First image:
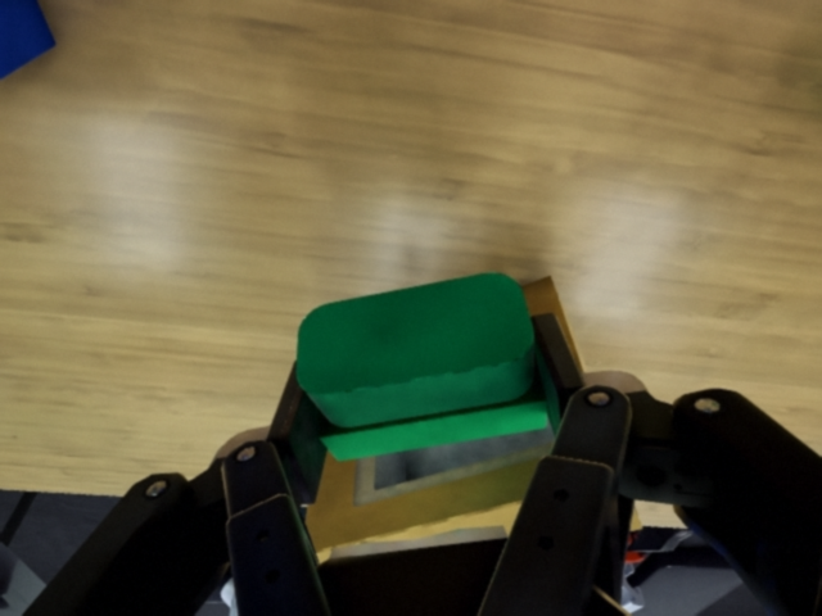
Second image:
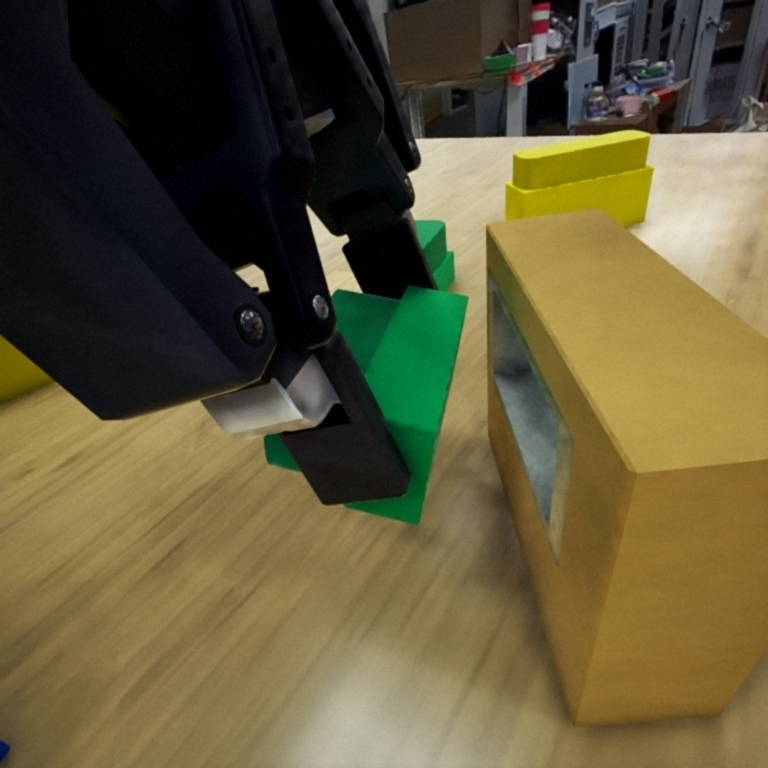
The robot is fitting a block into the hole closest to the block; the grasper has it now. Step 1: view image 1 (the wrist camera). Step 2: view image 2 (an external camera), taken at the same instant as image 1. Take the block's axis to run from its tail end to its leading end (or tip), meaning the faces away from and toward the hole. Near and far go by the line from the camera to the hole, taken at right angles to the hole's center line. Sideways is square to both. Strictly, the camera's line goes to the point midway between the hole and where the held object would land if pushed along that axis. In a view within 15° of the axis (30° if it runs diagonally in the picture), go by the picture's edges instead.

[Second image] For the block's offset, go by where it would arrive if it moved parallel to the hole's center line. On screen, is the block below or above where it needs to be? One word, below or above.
above
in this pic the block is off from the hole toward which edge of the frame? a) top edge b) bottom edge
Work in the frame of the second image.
a
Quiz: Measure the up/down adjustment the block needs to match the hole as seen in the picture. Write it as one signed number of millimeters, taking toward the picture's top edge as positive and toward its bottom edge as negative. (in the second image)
-1 mm
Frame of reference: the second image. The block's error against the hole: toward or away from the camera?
Toward
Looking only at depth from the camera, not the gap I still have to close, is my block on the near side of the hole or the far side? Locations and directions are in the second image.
It's on the near side.
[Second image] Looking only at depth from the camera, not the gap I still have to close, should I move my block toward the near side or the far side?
Toward the far side.
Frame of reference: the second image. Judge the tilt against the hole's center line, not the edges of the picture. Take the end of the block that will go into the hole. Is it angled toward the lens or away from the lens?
Toward the lens
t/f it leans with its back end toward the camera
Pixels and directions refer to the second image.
false
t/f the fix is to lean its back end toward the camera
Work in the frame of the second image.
true
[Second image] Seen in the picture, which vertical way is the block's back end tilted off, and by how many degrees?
Up, 19°
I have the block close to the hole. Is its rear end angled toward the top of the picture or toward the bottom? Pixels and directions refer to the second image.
Top
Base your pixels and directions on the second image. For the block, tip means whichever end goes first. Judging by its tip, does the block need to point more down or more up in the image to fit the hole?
up
